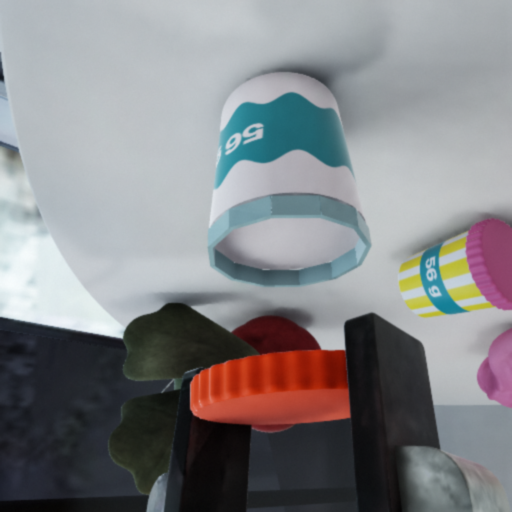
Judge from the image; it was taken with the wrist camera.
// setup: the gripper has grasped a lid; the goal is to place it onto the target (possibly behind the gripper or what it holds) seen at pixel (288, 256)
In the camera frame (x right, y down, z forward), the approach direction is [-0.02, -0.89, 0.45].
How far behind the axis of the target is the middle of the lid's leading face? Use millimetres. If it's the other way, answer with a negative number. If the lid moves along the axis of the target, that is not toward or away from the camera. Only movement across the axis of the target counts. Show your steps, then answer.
Leading end at (294, 377), target at (288, 256)
Gap along the axis ≈ 33.4 mm
Pushed straight on, it lands at (287, 258)
Its miss has a component of 1.6 px away from the viewer
Scale that way ≈ 1.56 px/mm
Offset = 1.6 / 1.56 = 1.0 mm
Final answer: 1.0
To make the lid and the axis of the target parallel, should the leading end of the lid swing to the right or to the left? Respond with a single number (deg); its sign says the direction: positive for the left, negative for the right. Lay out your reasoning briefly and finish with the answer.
Leading end at (294, 377)
10 mm back along its center line: (298, 419)
If it were straight, that would be at (297, 419)
The difference has a component of 1.1 px to the right
At about 4.14 px/mm, that's 1.1 / 4.14 = 0.3 mm
Its rear end leans asin(0.3 / 10) = 2° that way, so its leading end points to the left
Final answer: -2
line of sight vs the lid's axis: 78 degrees
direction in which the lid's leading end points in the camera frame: [-0.05, -0.89, 0.46]
